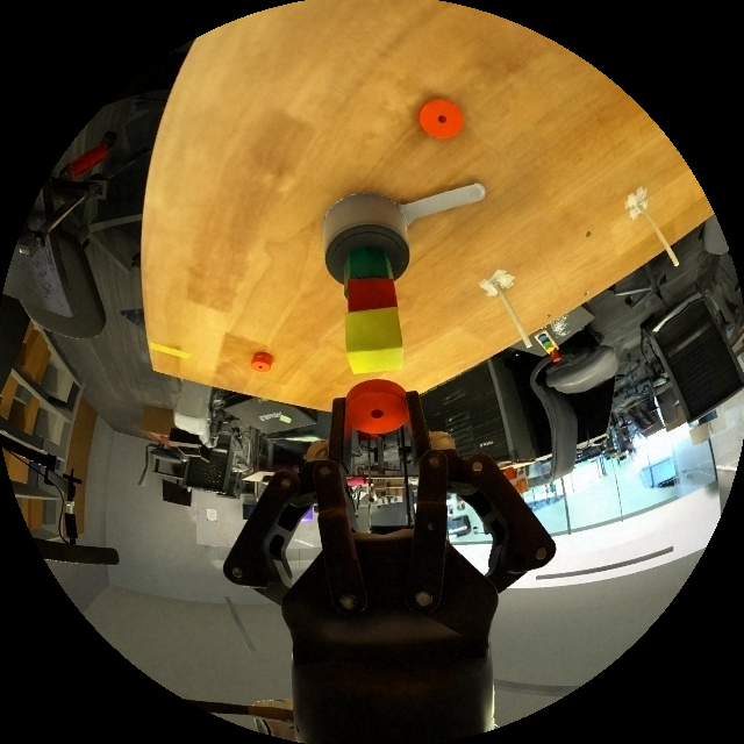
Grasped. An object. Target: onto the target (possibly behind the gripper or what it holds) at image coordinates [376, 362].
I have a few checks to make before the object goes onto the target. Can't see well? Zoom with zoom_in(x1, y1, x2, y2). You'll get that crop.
zoom_in(310, 290, 430, 410)
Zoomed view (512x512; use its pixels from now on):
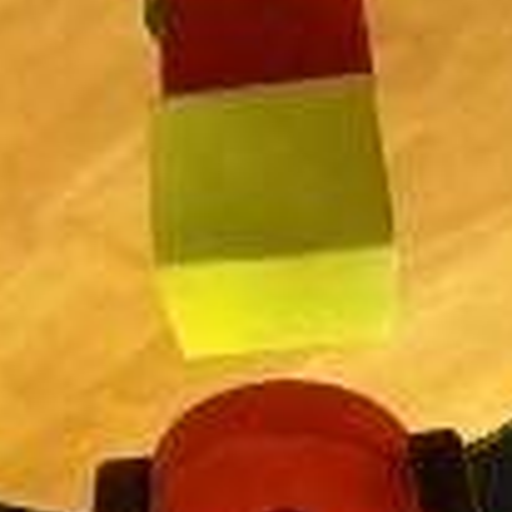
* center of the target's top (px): x=282, y=308
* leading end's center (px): x=284, y=473
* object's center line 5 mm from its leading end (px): x=285, y=501
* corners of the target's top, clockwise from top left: x=150, y=271, x=397, y=244, x=396, y=340, x=183, y=363
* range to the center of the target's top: 16.4 cm
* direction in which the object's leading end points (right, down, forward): [-0.03, -0.65, 0.76]
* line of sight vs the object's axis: 47°
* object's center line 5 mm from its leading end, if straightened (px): x=287, y=508
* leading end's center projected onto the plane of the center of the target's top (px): x=270, y=301
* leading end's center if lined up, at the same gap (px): x=297, y=478
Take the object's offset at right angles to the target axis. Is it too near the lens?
Yes
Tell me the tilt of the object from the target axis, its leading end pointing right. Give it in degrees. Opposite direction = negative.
1
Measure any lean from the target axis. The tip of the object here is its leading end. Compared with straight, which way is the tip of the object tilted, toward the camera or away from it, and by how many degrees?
Away from the camera, 21°
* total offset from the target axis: 2.8 mm
